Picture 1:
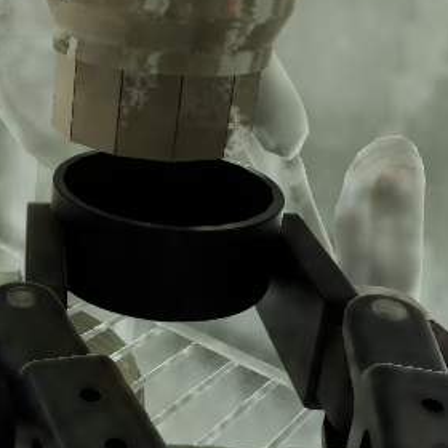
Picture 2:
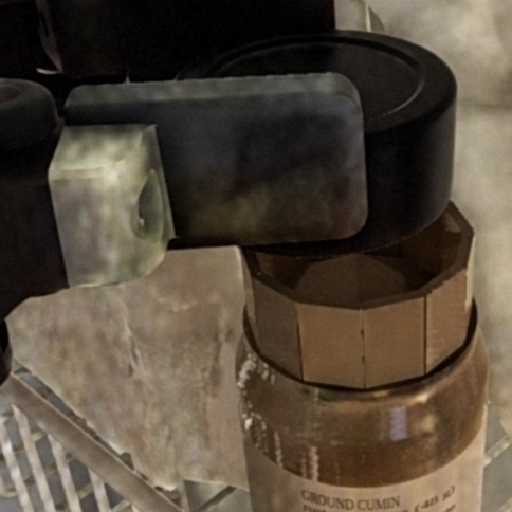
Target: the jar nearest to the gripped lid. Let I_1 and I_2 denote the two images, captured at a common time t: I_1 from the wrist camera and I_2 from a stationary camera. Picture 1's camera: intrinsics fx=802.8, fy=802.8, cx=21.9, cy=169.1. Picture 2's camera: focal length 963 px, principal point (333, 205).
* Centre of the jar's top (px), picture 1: (150, 129)
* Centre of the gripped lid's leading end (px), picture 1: (166, 182)
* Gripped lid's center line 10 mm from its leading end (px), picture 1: (161, 228)
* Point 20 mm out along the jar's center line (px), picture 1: (139, 221)
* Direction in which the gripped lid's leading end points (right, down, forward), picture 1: [0.03, -0.93, -0.36]
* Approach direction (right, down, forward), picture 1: [0.06, -0.93, -0.35]
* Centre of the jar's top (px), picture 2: (356, 235)
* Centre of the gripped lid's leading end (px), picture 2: (316, 182)
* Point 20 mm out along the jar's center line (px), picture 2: (353, 129)
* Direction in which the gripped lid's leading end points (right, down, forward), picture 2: [0.03, 0.86, 0.52]
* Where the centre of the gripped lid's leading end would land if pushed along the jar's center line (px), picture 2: (319, 227)
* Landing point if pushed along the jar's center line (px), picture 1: (171, 139)
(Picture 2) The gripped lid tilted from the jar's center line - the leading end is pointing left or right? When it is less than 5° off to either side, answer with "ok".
ok
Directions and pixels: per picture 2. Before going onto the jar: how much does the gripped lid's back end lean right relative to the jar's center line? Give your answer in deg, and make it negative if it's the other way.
0.4
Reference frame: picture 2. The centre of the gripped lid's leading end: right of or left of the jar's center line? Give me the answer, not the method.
Left
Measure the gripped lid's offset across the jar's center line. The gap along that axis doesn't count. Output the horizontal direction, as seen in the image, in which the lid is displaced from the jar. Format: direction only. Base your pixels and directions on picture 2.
left
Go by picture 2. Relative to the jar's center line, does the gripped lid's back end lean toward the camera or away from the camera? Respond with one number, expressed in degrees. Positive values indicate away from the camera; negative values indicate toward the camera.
1.3
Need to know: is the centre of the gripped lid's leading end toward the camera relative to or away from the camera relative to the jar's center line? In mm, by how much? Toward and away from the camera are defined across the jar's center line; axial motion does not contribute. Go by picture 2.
3.0 mm away
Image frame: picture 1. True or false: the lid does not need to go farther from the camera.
False
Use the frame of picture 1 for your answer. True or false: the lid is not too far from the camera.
True
